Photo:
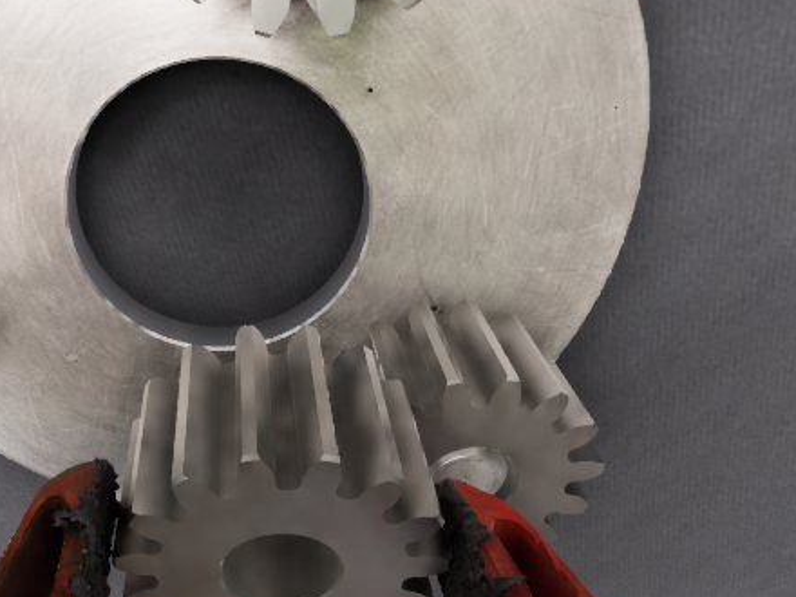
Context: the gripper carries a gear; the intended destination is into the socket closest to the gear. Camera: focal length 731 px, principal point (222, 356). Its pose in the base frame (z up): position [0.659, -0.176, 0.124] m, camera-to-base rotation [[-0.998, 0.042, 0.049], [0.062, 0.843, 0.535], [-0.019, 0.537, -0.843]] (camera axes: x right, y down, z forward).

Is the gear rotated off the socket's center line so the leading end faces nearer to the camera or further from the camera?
nearer
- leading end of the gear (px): (271, 435)
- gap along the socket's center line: 27.5 mm

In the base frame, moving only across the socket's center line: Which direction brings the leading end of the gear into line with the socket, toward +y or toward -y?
-y
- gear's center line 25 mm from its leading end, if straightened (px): (279, 561)

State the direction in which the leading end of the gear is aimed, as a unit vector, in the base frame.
[0.01, -0.09, -1.00]
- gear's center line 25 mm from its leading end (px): (280, 573)
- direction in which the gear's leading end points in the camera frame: [0.01, -0.61, 0.79]

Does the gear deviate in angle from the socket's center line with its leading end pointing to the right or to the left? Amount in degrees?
left, 0.5°
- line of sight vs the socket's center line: 21.9°

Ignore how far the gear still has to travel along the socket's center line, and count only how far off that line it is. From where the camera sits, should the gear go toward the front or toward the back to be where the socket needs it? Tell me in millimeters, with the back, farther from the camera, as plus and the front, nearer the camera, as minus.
-24.1 mm
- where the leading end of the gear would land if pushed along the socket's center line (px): (266, 342)
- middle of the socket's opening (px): (217, 219)

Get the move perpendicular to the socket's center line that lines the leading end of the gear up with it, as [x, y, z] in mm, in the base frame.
[7.3, -24.4, 0.0]
